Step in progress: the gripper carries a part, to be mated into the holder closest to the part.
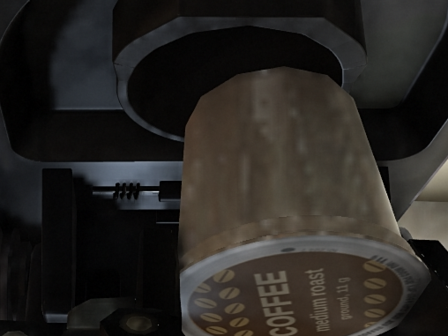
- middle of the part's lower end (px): x=269, y=122
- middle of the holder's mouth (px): x=233, y=89
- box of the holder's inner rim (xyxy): [128, 24, 340, 140]
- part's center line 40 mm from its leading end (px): x=291, y=284
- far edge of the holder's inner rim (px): x=238, y=139
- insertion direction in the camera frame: [0.00, -0.93, 0.36]
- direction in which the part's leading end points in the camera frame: [-0.01, -0.87, 0.49]
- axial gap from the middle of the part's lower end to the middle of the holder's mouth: 6.1 mm
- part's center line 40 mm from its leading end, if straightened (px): x=284, y=295
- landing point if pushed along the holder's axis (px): x=267, y=98

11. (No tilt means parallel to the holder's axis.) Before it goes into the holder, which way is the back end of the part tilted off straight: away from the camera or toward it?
The back end is tilted 8° toward the camera.

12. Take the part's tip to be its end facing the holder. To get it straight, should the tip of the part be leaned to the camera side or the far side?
Lean it 8° to the camera side.

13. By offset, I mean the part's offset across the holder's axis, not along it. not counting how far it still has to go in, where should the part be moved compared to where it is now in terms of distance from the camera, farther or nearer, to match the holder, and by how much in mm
nearer, 5.5 mm
